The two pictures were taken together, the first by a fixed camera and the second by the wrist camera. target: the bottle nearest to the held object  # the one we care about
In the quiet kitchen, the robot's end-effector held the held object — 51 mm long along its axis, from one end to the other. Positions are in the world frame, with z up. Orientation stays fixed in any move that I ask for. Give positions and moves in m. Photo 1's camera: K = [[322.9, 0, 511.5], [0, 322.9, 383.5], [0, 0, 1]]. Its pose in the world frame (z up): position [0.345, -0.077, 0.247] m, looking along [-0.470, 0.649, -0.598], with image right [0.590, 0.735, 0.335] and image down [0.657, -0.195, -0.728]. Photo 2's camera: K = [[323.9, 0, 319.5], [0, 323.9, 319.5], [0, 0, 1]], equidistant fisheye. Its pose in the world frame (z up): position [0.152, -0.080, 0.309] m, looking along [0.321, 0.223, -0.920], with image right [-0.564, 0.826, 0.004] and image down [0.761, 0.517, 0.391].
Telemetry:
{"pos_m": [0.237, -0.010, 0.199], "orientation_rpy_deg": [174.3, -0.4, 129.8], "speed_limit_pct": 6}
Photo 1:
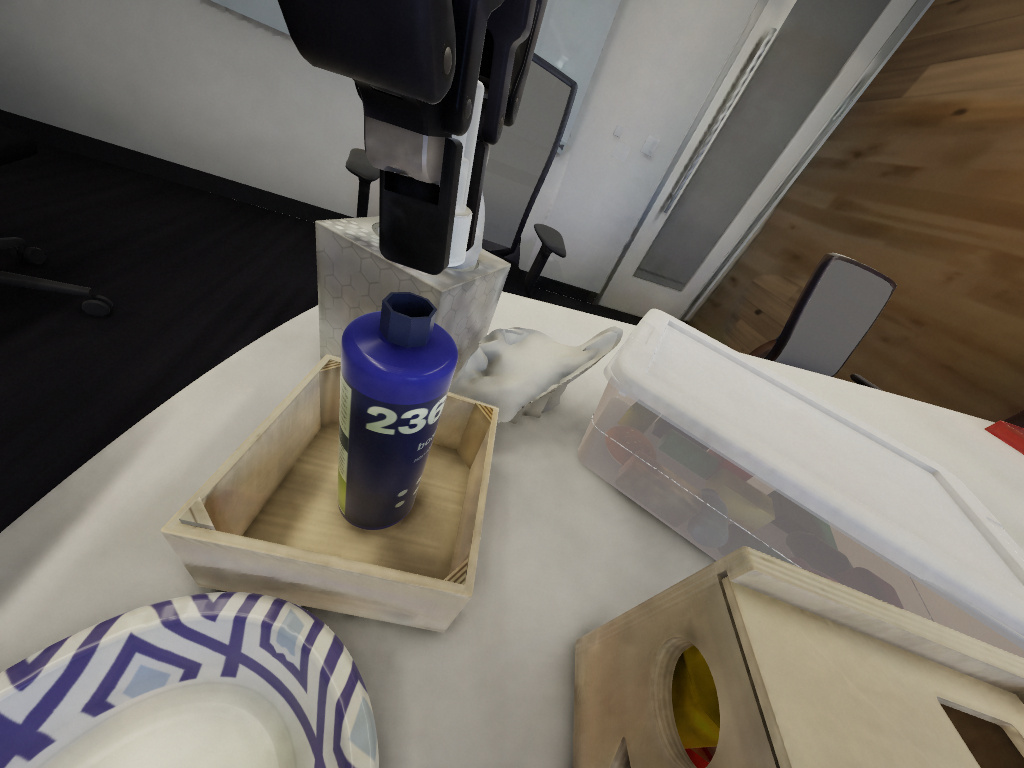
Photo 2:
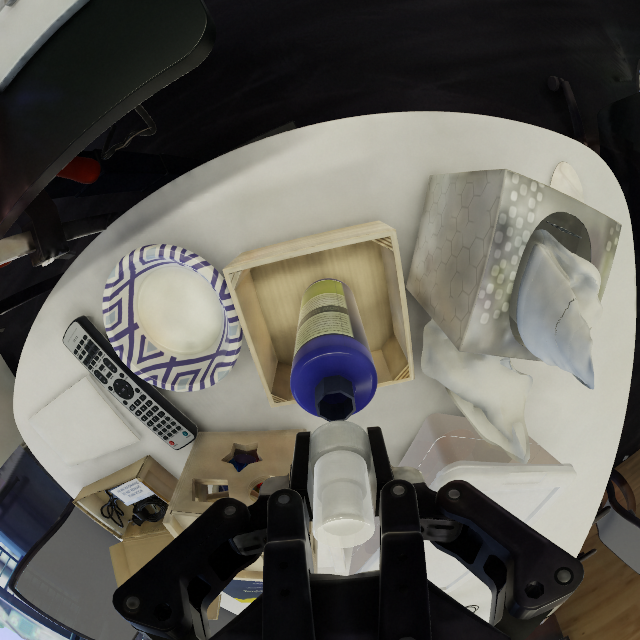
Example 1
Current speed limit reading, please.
6%
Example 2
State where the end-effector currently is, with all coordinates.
[0.237, -0.010, 0.199]
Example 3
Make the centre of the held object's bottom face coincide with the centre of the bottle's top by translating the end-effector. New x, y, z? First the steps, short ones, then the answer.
Now at [0.237, -0.010, 0.199]
Move by [-0.002, -0.002, -0.024]
x: 0.237 - 0.002 = 0.235
y: -0.010 - 0.002 = -0.012
z: 0.199 - 0.024 = 0.175
=> [0.235, -0.012, 0.175]
